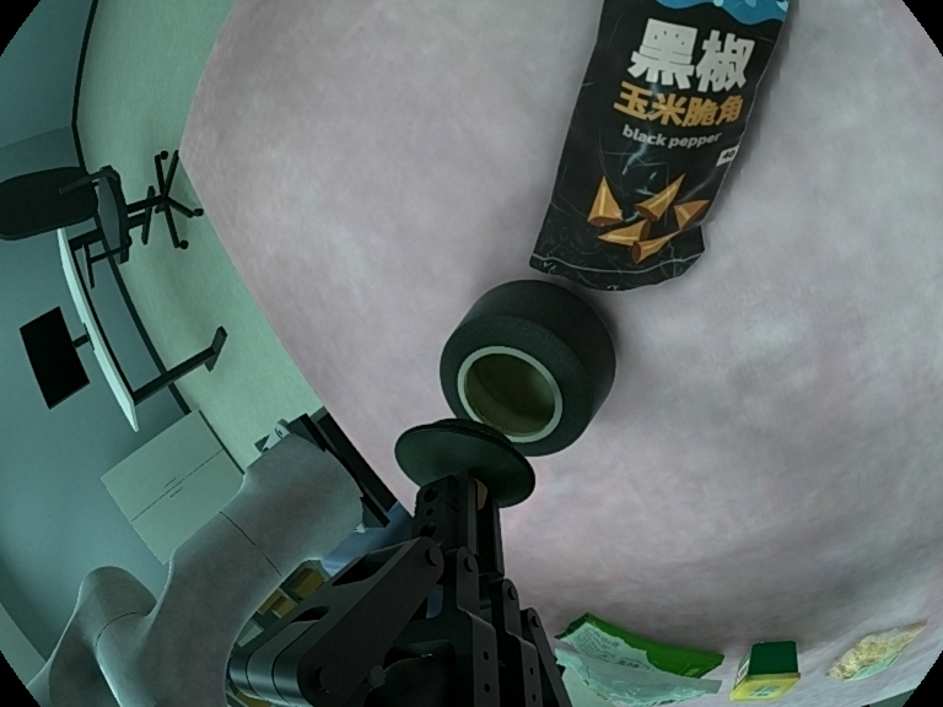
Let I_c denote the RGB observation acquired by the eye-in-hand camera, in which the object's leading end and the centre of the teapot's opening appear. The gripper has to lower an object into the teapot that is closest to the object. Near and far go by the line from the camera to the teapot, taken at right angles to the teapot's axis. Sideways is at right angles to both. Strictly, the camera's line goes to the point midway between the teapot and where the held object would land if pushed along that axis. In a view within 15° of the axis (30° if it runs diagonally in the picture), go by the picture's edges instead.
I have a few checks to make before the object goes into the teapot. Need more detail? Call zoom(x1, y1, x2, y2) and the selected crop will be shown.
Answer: zoom(380, 320, 590, 530)
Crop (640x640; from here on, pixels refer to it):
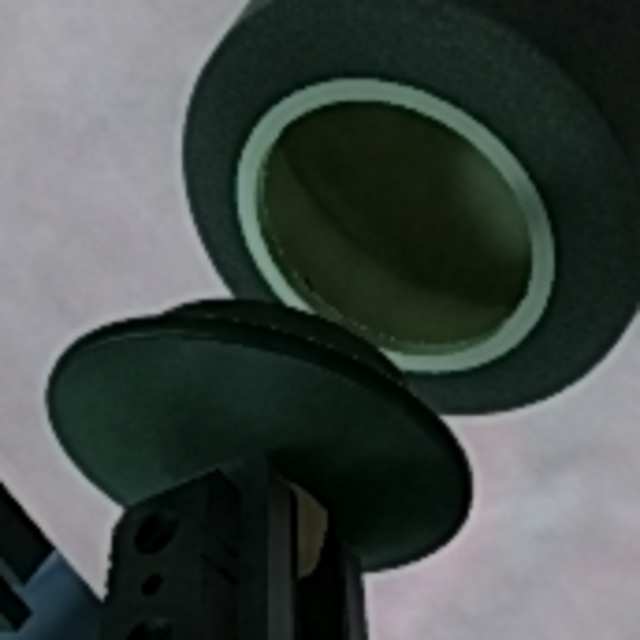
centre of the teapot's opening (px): (387, 236)
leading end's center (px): (275, 393)
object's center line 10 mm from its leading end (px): (257, 451)
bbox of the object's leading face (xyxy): [135, 296, 421, 474]
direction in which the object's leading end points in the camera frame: [0.25, -0.64, 0.73]
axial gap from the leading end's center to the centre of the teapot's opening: 42.2 mm
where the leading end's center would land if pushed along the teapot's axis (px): (387, 236)
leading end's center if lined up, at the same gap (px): (275, 392)
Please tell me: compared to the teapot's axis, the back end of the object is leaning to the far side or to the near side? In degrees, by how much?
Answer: far side, 5.8 degrees
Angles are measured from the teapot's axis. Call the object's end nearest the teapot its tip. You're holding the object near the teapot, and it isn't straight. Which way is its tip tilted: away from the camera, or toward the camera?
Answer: toward
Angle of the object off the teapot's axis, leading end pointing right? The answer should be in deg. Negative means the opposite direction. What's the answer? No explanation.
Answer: -15.4
